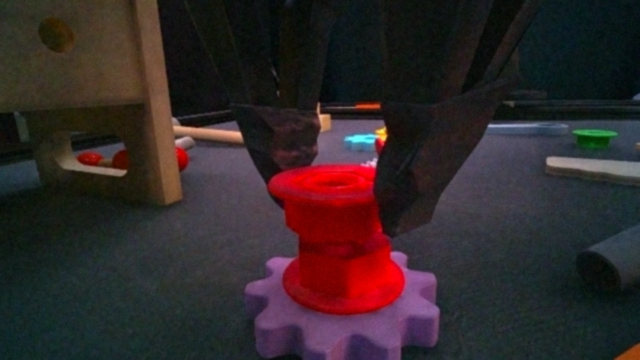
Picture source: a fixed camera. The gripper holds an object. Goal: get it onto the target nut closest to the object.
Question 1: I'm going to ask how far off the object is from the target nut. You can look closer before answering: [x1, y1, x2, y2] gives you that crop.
[250, 110, 440, 300]
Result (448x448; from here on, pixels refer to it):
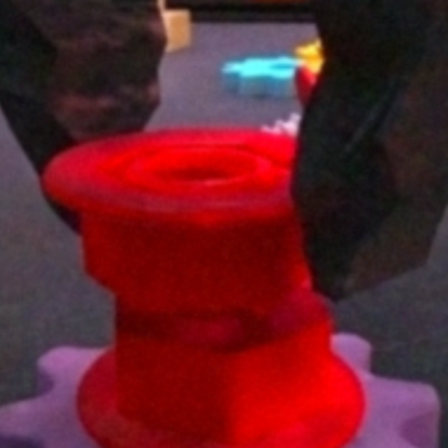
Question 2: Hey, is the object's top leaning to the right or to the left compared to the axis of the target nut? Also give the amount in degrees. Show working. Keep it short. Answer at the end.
Lower end at (201, 267)
10 mm back along its center line: (200, 184)
If it were straight, that would be at (199, 184)
The difference has a component of 0.5 px to the right
At about 8.9 px/mm, that's 0.5 / 8.9 = 0.1 mm
Its top leans asin(0.1 / 10) = 1° that way, so its lower end points to the left
=> 1° right
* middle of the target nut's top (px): (219, 298)
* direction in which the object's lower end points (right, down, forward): [0.02, 0.97, 0.25]
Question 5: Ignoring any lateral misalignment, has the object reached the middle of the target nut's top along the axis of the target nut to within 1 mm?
no
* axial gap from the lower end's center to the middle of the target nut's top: 4.4 mm
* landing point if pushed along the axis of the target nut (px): (201, 302)
